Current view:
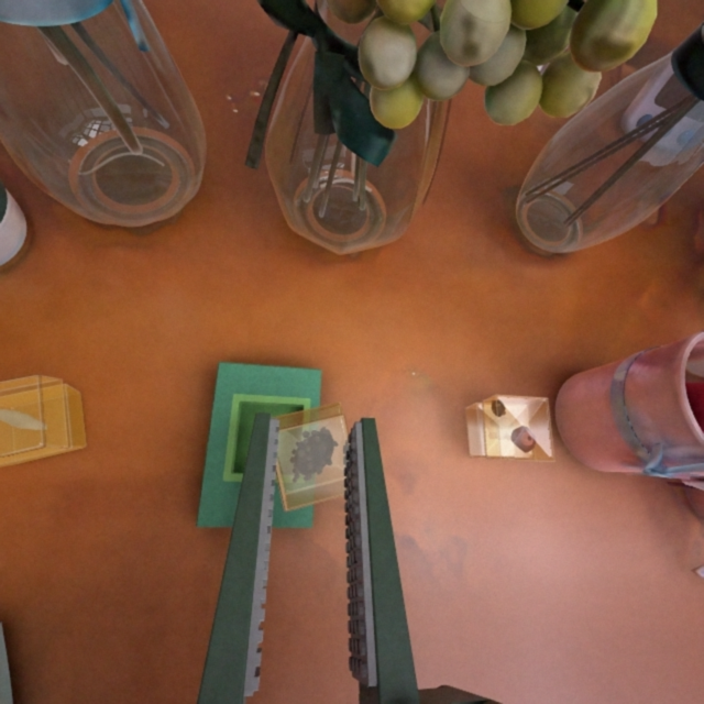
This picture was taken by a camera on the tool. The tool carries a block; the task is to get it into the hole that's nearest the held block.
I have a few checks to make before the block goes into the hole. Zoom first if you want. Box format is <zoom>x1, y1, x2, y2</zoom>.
<zoom>210, 360, 420, 570</zoom>
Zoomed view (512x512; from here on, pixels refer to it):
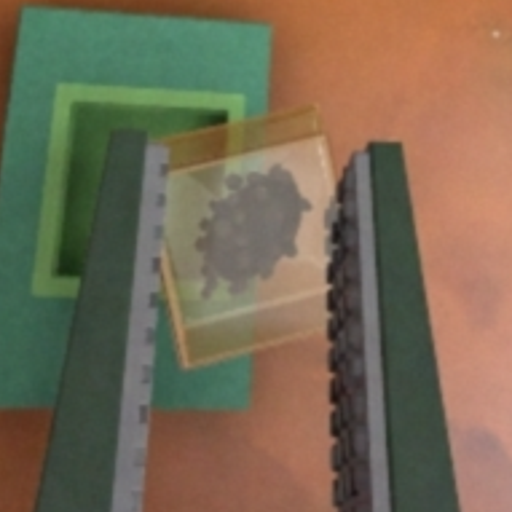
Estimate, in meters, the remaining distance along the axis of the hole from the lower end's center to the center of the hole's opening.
Hard to tell when looking along the axis: roughly 0.0180 to 0.0370 m. A look from the side would help.
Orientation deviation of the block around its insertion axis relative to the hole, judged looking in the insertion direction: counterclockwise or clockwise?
counterclockwise
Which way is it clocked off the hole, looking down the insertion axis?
Counterclockwise
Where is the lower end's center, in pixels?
(249, 215)
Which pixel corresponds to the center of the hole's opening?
(143, 190)
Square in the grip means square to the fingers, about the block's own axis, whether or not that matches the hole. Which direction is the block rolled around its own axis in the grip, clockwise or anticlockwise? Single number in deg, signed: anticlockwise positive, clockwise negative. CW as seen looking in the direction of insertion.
16
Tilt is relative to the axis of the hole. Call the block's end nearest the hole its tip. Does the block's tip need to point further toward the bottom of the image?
Yes
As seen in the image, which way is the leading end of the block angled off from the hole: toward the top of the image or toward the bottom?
top
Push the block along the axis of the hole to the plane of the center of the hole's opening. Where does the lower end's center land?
(237, 217)
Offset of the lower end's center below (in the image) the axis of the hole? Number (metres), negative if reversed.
0.0050
